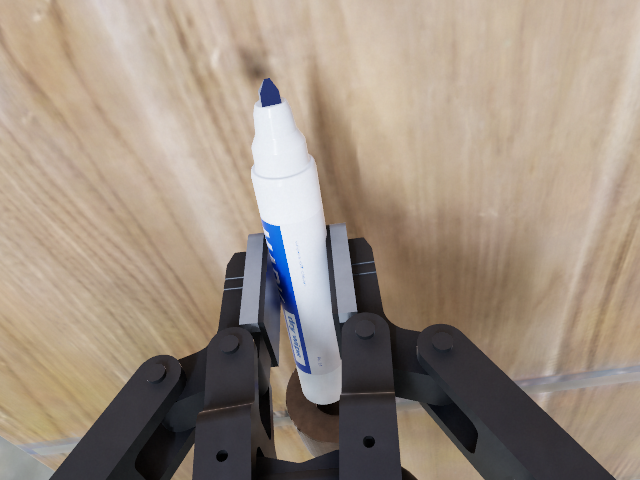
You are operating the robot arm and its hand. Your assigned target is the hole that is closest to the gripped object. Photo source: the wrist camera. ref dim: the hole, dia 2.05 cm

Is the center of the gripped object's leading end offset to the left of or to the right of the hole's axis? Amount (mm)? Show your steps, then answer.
Leading end at (325, 385), hole at (337, 390)
Gap along the axis ≈ 5.9 mm
Pushed straight in, it lands at (328, 392)
Its miss has a component of 9.4 px left
Scale that way ≈ 2.57 px/mm
Offset = 9.4 / 2.57 = 3.7 mm
Answer: left, 3.7 mm
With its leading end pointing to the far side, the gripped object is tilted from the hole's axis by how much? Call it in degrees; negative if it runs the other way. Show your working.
Leading end at (325, 385)
50 mm back along its center line: (306, 285)
If it were straight, that would be at (296, 309)
The difference has a component of 20.8 px to the far side
At about 2.43 px/mm, that's 20.8 / 2.43 = 8.6 mm
Its tail end leans asin(8.6 / 50) = 10° that way, so its leading end points to the near side
Answer: -10
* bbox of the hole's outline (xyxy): [311, 366, 363, 415]
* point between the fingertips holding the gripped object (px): (301, 263)
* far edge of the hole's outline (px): (329, 368)
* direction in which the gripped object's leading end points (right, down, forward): [0.13, 0.81, 0.57]
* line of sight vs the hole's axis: 29°
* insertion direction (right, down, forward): [0.19, 0.68, 0.71]
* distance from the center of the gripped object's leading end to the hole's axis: 3.7 mm
